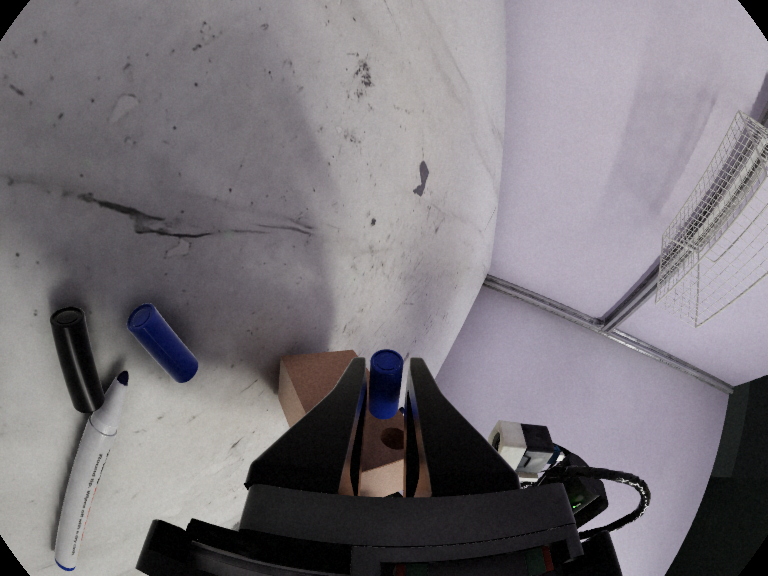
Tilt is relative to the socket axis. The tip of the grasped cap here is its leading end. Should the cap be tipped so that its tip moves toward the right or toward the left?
Its tip should move toward the left.

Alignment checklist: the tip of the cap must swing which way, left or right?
left

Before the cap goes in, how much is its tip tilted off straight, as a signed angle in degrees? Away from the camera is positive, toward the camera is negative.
+18.0°

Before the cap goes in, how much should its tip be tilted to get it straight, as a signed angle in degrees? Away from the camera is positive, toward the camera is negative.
-18.0°

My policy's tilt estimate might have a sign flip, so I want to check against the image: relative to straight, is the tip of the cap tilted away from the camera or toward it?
The tip is tilted away from the camera.

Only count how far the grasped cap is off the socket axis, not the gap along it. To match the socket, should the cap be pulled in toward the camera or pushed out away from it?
Pulled in

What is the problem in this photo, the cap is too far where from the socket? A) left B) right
A

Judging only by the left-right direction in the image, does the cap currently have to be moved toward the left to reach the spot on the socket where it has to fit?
No

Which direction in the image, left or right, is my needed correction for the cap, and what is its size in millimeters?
Right, 10.3 mm
